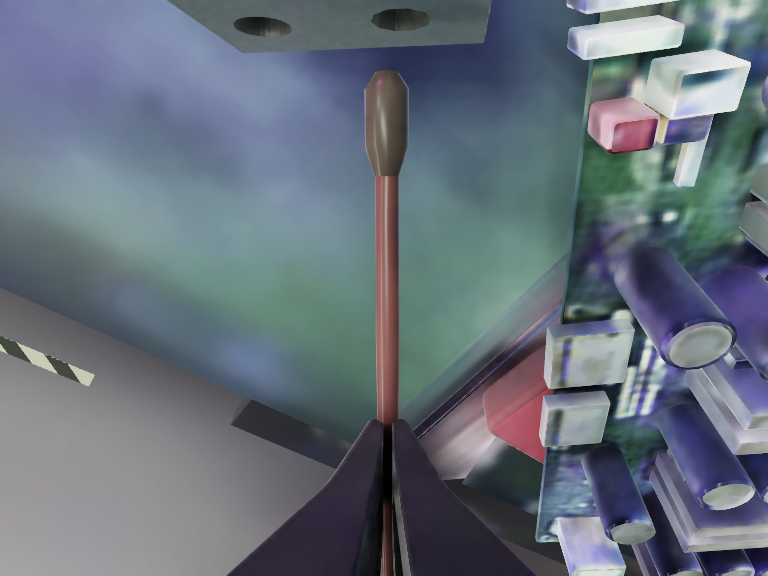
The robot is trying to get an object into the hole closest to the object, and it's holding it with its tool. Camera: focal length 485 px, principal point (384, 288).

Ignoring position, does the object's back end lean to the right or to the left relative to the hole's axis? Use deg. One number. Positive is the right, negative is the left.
0
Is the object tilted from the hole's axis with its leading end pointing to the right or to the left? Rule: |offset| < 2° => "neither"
neither
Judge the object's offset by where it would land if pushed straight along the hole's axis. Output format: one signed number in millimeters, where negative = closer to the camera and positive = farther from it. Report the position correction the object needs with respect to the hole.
1.9
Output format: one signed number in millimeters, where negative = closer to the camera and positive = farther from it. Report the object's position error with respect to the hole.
-1.9
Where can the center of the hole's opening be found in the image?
(401, 20)
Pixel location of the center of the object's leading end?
(386, 73)
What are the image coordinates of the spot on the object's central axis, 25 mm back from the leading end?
(387, 201)
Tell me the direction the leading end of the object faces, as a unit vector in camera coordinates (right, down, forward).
[-0.01, -0.98, -0.17]
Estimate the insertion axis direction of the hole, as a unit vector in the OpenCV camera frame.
[0.00, -0.98, -0.18]
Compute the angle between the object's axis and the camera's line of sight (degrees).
76
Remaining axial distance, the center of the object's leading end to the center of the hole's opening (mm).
10.4 mm
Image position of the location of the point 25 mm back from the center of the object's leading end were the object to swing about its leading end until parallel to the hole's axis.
(386, 201)
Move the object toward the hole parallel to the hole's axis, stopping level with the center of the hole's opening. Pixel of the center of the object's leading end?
(386, 16)
